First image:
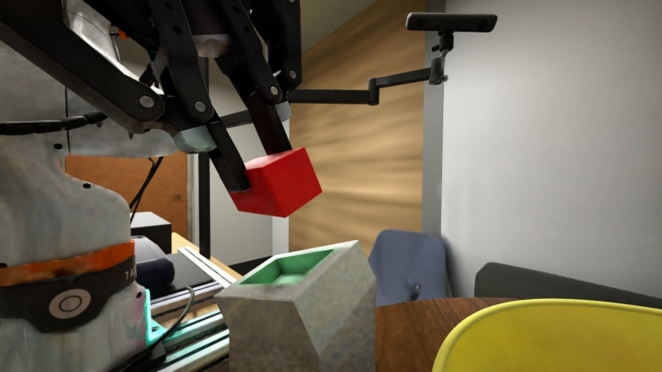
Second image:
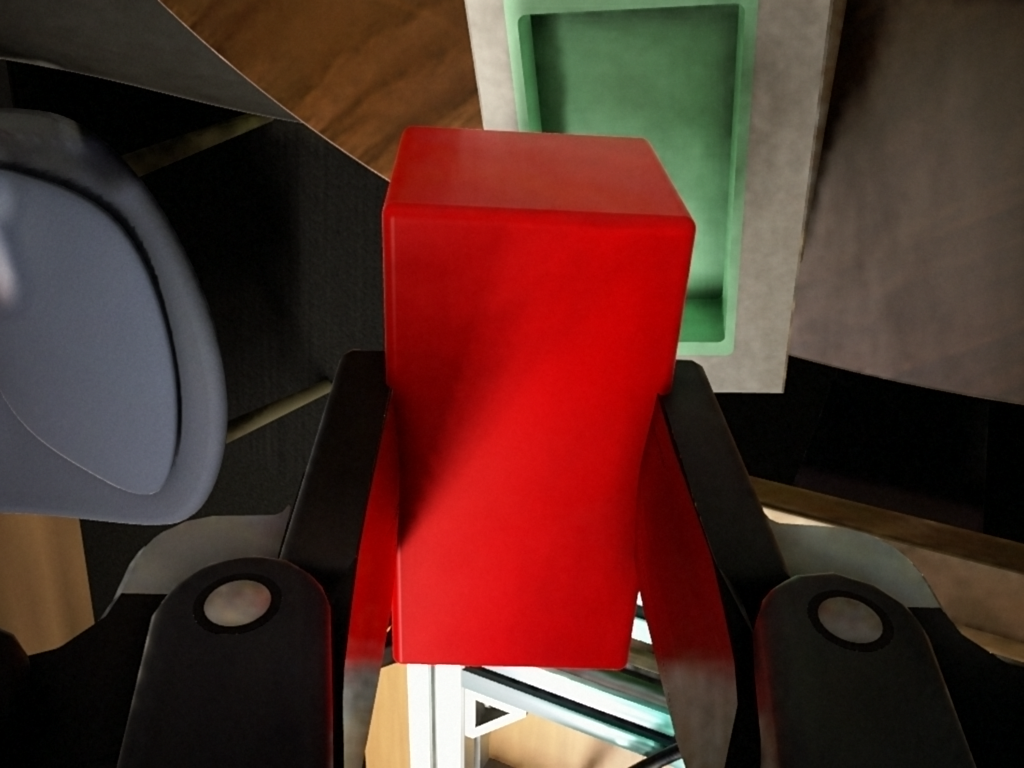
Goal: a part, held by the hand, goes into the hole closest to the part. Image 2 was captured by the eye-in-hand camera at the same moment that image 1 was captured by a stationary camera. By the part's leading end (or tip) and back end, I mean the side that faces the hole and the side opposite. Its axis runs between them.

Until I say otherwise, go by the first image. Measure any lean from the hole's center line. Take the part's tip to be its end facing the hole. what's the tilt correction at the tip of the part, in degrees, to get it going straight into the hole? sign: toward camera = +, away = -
+16.6°
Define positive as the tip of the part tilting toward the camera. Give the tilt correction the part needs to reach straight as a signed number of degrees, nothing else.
16.6
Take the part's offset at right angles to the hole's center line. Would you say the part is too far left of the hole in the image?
No
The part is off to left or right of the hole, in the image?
Right
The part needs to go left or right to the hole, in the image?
Left
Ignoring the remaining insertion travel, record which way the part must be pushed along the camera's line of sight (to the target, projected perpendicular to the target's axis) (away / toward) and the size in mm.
Toward, 7 mm
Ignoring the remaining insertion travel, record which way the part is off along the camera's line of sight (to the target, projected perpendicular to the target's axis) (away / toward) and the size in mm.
Away, 7 mm
